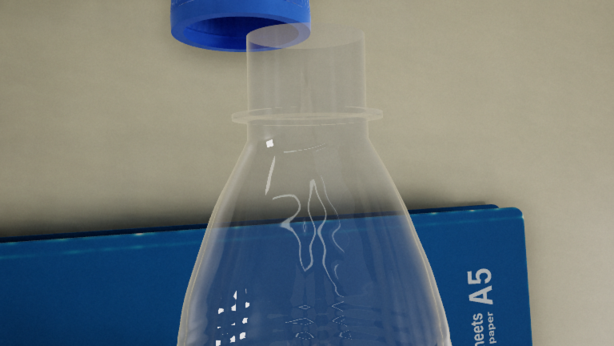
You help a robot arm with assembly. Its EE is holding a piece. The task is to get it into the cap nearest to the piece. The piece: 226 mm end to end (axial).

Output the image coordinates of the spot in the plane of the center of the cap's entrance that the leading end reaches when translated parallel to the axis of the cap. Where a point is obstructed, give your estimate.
[305, 21]
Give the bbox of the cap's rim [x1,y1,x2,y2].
[183, 16, 299, 49]
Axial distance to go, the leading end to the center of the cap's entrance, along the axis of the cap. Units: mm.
3.4 mm
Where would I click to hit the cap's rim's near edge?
[238, 16]
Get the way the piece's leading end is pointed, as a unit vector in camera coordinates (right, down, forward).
[-0.02, -1.00, -0.01]
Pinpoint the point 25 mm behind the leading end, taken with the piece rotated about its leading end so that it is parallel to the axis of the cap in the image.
[308, 154]
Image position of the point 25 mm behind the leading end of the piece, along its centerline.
[308, 154]
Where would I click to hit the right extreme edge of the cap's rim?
[299, 33]
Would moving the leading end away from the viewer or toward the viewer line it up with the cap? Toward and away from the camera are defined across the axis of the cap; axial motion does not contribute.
Away
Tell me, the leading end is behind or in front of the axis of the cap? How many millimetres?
In front, 9.2 mm
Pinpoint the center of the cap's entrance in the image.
[241, 34]
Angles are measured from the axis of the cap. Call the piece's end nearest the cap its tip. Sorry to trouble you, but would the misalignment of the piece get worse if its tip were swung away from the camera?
No
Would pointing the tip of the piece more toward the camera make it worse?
Yes
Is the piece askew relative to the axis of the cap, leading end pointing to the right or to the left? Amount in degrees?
0 deg
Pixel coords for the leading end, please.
[305, 36]
